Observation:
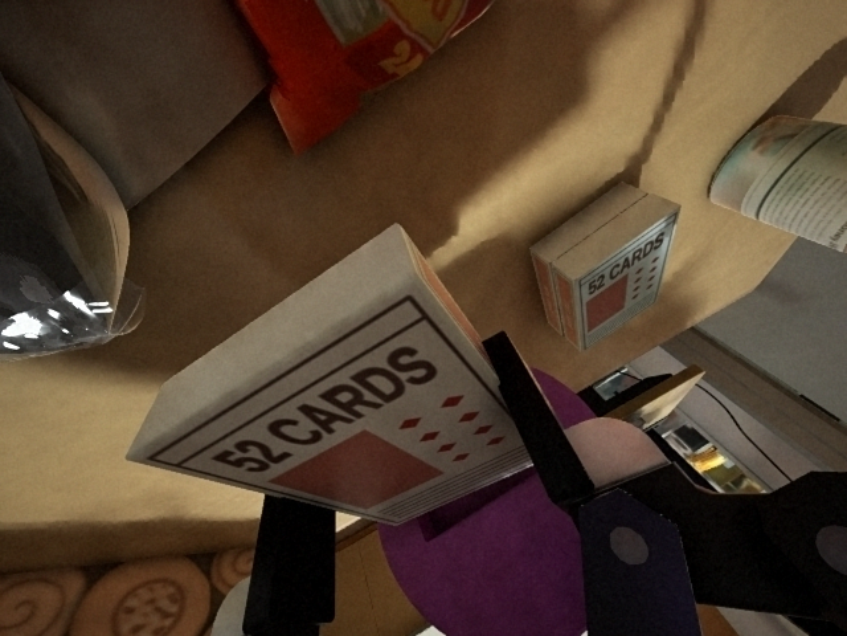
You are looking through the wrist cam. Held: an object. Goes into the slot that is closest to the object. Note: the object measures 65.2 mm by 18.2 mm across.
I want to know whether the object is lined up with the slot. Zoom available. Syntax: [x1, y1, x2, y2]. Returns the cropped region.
[240, 206, 670, 636]
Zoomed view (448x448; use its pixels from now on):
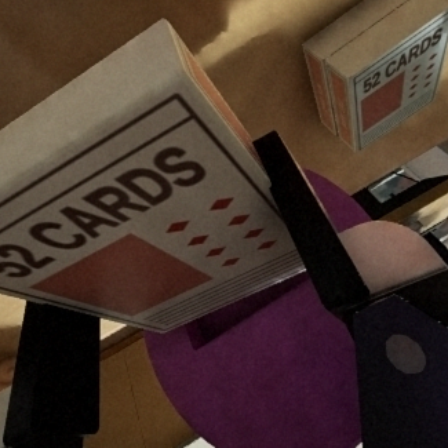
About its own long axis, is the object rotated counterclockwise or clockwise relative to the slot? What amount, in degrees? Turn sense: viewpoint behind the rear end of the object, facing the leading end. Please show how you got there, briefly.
Across its leading end, its midline runs from (158,307) to (316,234)
Matched to the slot, that would run from (161,320) to (308,222)
So it's rolled about 8° clockwise
=> clockwise, 8°
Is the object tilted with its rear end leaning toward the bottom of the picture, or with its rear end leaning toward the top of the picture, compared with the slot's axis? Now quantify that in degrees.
up, 4°
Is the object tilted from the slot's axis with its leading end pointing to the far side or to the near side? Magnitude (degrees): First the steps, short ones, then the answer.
If it were straight, the object would be seen about 20° from end-on
It's seen about 28° from end-on
Its rear end leans 28 - 20 = 8° to the far side, so its leading end points to the near side
=> near side, 8°
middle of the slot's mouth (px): (250,280)
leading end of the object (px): (233,272)
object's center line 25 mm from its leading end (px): (199,251)
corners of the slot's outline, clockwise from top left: (175,298), (304,213), (338,259), (193,351)
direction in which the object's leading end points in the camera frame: [0.50, 0.58, 0.65]
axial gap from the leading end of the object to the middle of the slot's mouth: 23.1 mm
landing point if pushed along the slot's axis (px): (251,280)
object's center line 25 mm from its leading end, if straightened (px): (205,261)
